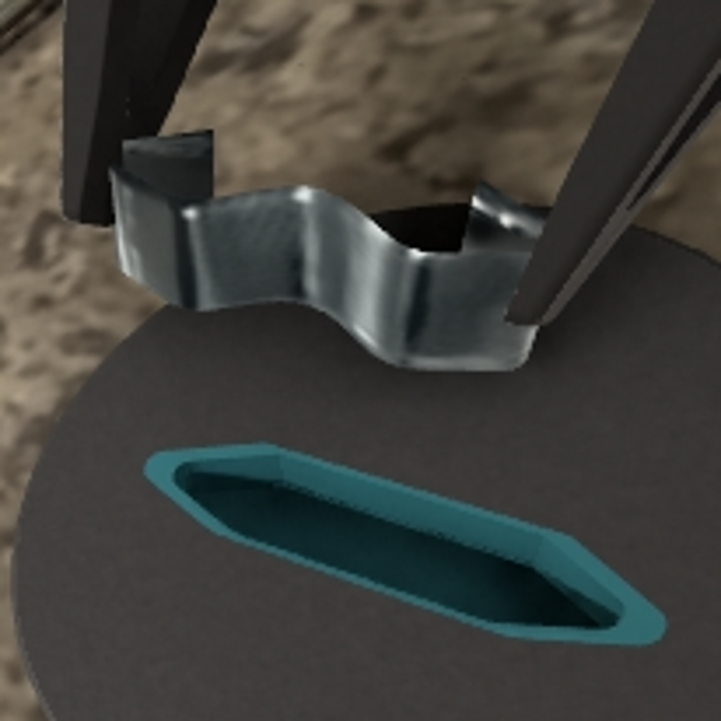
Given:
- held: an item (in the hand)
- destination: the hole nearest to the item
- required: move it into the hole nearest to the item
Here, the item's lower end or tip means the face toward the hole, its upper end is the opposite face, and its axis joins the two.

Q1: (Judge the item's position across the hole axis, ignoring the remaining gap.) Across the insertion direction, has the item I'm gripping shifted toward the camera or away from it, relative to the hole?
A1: It has shifted away from the camera.
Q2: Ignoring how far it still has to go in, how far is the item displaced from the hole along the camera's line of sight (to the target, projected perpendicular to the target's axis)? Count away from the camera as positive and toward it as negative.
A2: +37 mm
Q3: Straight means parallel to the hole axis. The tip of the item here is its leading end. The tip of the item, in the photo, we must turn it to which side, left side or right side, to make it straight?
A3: right
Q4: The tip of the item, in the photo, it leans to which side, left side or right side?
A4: left
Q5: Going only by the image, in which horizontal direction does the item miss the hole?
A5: Leftward
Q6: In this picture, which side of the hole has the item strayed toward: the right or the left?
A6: It has strayed toward the left.
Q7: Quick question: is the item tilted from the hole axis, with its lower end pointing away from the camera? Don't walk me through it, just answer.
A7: no
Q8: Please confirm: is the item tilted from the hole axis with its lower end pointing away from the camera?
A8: no
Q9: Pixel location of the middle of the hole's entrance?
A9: x=379, y=534
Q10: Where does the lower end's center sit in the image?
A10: x=306, y=301
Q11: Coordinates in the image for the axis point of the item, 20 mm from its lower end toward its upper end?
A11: x=314, y=207
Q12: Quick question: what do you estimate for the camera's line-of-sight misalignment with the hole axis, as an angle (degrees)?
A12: 21.7°
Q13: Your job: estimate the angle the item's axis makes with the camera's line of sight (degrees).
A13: 37.8°
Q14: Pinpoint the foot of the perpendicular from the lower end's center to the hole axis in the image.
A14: x=379, y=523
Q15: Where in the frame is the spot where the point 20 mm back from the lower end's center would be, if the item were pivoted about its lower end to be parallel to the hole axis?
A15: x=299, y=224
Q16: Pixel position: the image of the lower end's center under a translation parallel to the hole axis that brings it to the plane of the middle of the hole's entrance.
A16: x=307, y=315
